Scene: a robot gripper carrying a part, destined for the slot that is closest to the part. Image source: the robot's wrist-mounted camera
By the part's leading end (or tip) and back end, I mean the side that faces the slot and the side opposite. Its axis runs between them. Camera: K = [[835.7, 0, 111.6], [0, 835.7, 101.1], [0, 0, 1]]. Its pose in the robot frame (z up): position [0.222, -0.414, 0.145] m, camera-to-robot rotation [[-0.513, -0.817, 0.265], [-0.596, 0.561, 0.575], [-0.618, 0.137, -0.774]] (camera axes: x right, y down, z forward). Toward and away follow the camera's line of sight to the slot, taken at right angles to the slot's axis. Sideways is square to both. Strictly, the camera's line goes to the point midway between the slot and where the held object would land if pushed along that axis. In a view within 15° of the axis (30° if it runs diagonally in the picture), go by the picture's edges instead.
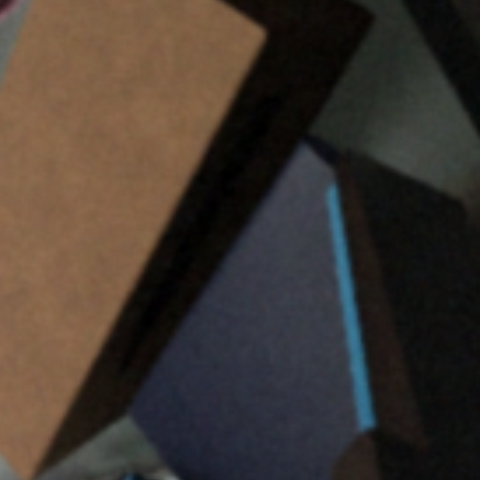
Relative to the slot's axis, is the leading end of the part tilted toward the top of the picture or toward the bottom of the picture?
Up
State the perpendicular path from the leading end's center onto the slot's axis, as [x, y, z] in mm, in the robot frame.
[-0.9, 2.2, -7.7]
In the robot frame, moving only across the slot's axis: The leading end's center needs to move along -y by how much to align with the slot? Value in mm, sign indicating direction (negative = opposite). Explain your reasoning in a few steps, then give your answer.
Move toward the bottom of the picture ≈ -2.5 mm, along [-0.30, 0.76, 0.57]
Move to the far side ≈ 7.7 mm, along [-0.21, 0.53, -0.82]
y: -2.5 × 0.76 + 7.7 × 0.53 = 2.2 mm
Answer: -2.2
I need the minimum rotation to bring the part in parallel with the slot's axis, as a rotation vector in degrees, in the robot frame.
[3, -7, 3]
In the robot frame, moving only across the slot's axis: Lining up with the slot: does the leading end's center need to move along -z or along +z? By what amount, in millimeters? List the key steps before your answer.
Move toward the bottom of the picture ≈ -2.5 mm, along [-0.30, 0.76, 0.57]
Move to the far side ≈ 7.7 mm, along [-0.21, 0.53, -0.82]
z: -2.5 × 0.57 + 7.7 × -0.82 = -7.7 mm
Answer: -z, 7.7 mm
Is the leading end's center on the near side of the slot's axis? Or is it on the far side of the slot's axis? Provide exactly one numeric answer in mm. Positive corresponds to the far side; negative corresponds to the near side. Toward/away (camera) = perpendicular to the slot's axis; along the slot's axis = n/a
-7.7
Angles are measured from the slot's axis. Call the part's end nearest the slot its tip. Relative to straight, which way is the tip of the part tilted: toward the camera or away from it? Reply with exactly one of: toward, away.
away
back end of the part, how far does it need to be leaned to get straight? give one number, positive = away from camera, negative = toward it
+5°
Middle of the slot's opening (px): (188, 250)
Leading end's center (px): (207, 286)
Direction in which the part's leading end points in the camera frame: [-0.59, -0.61, 0.53]
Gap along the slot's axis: 8.7 mm
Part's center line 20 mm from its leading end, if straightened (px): (305, 373)
